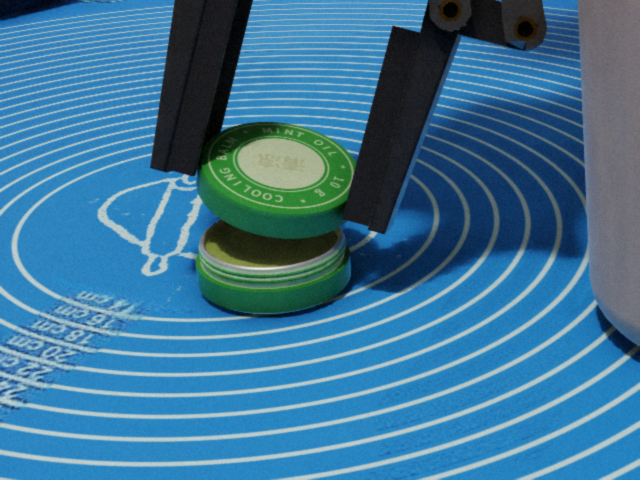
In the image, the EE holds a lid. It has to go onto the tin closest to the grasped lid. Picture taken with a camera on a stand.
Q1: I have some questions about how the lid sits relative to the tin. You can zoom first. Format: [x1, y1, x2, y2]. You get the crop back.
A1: [80, 10, 390, 320]
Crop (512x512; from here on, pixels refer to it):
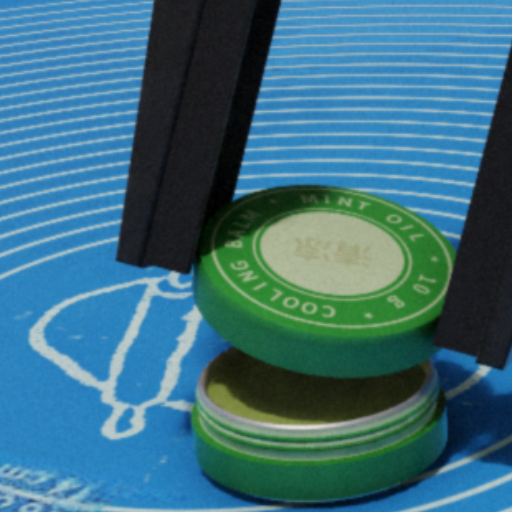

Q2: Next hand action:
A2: Swing the lid's upper end 10° to the left and 13° away from the viewer, pivoting on its bottom. Shift the lid 2.6 mm to the left and 7.9 mm toward the viewer. Then slide it straight on.
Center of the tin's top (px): [316, 373]
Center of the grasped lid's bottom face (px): [325, 295]
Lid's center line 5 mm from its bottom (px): [329, 271]
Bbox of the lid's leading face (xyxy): [192, 219, 458, 378]
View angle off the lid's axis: 55°
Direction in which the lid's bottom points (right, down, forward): [-0.15, 0.78, 0.60]
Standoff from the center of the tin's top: 11.0 mm
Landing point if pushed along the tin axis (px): [329, 353]
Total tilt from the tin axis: 16°
